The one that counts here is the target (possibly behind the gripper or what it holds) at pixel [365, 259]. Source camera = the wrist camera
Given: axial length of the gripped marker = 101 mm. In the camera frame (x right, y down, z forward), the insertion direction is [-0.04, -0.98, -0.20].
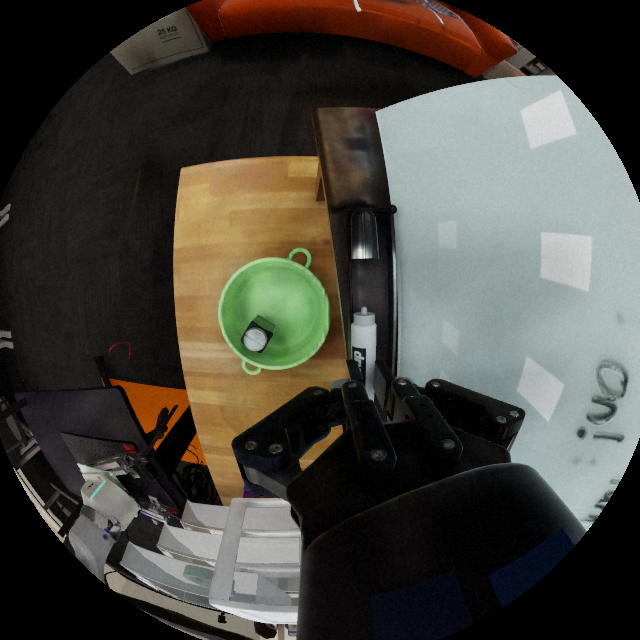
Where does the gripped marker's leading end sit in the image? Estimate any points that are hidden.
(364, 306)

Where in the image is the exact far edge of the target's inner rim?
(365, 259)

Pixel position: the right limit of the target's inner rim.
(377, 258)

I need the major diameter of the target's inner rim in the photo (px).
24 px

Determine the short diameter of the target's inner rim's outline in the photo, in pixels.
1 px

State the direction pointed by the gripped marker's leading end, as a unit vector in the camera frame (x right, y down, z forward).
[-0.05, -0.98, -0.21]

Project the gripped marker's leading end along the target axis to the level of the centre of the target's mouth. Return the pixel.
(362, 259)

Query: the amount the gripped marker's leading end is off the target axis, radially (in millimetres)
1.6 mm
